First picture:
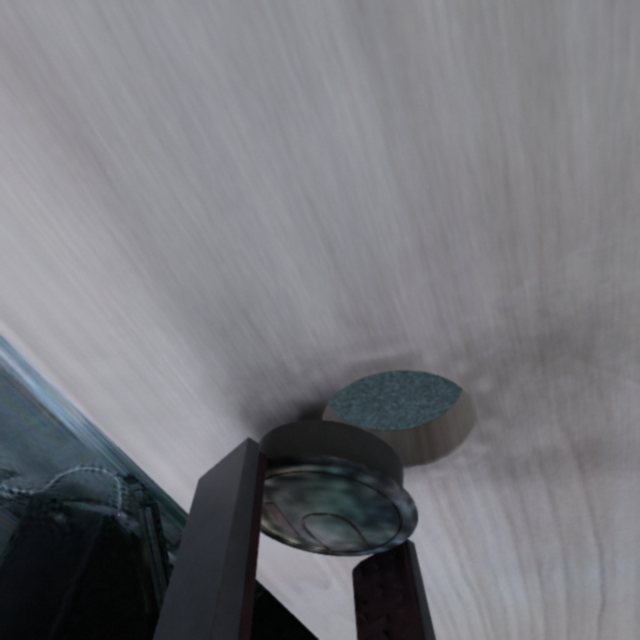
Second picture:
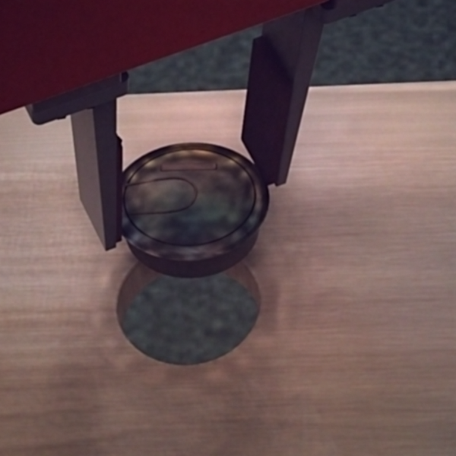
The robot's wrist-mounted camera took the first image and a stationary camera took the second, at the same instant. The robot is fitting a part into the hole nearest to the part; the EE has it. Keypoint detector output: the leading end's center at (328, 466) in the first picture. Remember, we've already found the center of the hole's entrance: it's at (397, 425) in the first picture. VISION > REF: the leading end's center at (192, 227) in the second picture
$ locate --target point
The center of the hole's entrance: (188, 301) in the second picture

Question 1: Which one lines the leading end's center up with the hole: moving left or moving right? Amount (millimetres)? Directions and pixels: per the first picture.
20.8 mm right
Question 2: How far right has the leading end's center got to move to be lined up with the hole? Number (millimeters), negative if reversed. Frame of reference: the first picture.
20.8
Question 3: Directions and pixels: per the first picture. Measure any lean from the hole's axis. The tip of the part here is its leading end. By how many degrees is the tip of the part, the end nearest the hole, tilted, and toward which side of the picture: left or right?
7.7° to the right
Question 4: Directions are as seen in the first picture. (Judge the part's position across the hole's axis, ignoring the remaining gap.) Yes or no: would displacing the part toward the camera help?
Yes
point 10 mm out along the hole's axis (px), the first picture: (401, 453)
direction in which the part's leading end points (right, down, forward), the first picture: [0.14, -0.65, 0.75]
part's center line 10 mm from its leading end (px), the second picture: (190, 205)
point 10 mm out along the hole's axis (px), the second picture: (185, 284)
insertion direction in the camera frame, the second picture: [0.06, 0.56, 0.82]
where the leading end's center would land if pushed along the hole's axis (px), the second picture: (194, 245)
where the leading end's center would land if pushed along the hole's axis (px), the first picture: (328, 436)
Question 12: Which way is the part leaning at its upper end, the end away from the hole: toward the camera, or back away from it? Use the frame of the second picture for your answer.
Back away from it
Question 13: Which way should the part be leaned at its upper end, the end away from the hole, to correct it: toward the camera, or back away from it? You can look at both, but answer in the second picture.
Toward the camera
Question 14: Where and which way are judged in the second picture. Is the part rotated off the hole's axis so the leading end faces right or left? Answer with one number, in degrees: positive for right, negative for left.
-2.5
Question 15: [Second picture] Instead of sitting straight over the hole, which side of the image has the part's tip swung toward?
Left
